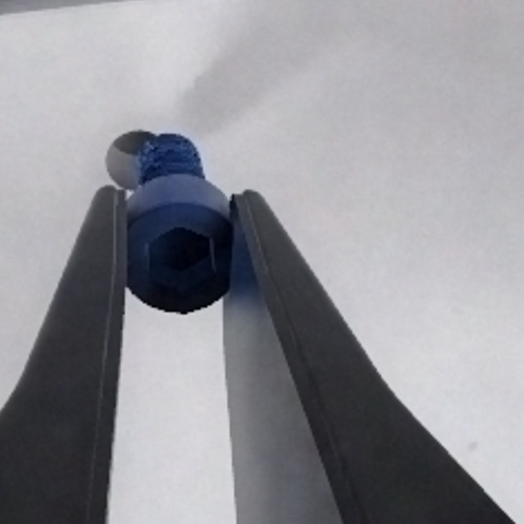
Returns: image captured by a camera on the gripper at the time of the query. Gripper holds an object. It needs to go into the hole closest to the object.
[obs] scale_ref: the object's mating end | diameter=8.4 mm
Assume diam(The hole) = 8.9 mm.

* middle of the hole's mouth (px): (138, 161)
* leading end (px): (168, 161)
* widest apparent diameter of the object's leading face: 66 px
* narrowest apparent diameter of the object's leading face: 60 px
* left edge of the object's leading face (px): (135, 165)
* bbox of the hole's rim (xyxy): [106, 131, 171, 191]
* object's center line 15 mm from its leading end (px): (173, 208)
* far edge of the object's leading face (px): (171, 192)
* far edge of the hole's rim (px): (142, 191)
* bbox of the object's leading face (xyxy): [135, 131, 200, 192]
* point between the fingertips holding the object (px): (170, 207)
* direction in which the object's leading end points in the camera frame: [0.02, -0.40, 0.92]
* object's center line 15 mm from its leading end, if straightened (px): (175, 211)
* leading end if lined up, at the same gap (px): (140, 187)
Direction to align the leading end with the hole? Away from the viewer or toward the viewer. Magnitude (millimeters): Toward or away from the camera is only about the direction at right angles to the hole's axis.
3.2 mm away
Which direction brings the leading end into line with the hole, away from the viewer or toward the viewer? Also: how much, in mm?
3.2 mm away
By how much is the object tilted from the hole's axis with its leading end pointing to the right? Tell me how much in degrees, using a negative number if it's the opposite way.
1
